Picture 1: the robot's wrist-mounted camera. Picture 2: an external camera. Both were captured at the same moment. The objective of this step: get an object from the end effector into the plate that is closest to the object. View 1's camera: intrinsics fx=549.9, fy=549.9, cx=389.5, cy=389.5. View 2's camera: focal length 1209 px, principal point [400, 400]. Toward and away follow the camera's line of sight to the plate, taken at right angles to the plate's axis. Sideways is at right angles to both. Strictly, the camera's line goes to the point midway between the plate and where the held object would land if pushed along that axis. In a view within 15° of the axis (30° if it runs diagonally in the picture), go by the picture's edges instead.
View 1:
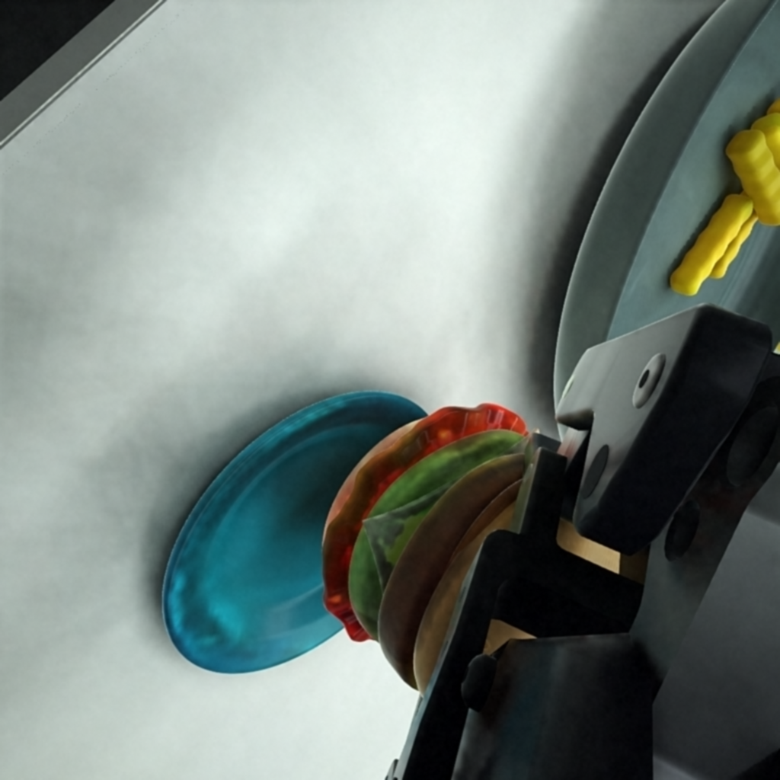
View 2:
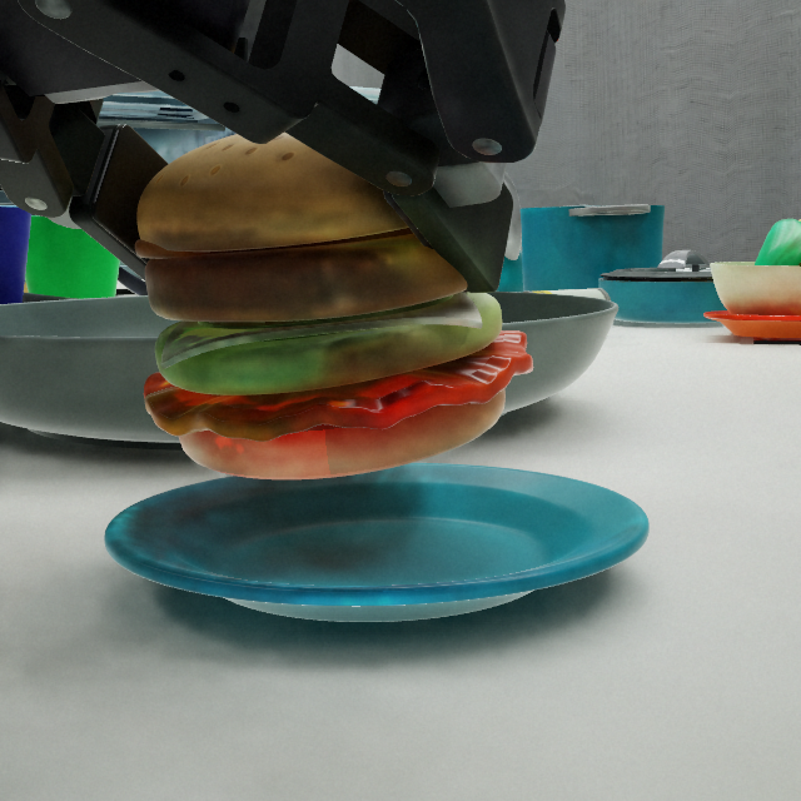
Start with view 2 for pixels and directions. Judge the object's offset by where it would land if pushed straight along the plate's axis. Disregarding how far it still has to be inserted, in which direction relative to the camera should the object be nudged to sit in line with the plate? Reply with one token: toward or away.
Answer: toward
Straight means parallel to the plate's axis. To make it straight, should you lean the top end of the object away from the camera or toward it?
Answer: away
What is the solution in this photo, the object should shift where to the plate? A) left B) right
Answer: B
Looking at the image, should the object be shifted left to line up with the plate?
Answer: No
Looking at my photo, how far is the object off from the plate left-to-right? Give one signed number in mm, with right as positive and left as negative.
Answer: -6 mm
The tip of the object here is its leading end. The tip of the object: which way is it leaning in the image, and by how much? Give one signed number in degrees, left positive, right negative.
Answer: -5.0°
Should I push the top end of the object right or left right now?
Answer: Right
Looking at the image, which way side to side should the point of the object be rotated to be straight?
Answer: Left
